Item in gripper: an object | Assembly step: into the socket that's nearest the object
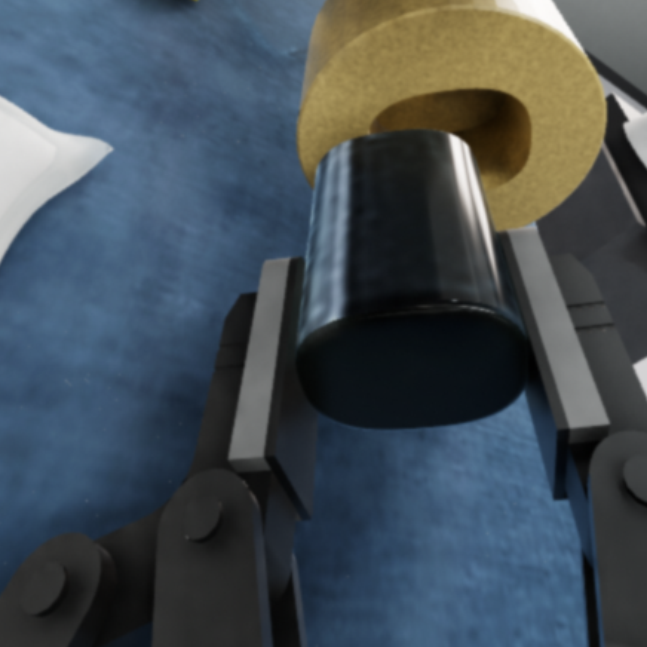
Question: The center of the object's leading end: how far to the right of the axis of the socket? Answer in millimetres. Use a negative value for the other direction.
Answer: -13.5
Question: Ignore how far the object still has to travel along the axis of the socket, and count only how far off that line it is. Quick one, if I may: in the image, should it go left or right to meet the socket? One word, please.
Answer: right
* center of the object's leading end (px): [397, 187]
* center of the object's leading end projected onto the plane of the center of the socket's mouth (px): [395, 158]
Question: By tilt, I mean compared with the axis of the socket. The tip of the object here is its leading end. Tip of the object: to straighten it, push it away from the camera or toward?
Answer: Toward
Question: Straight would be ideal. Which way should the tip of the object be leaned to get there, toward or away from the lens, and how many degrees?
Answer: Toward the lens, 6°
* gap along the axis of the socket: 10.5 mm
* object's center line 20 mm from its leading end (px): [402, 247]
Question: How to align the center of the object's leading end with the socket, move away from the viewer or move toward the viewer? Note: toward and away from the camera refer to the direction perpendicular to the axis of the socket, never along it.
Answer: toward
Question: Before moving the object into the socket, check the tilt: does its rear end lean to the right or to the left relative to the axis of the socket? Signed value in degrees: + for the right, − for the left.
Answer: 1
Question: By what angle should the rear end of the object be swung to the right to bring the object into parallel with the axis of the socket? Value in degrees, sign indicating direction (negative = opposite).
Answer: -1
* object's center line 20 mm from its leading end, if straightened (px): [402, 254]
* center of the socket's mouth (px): [449, 147]
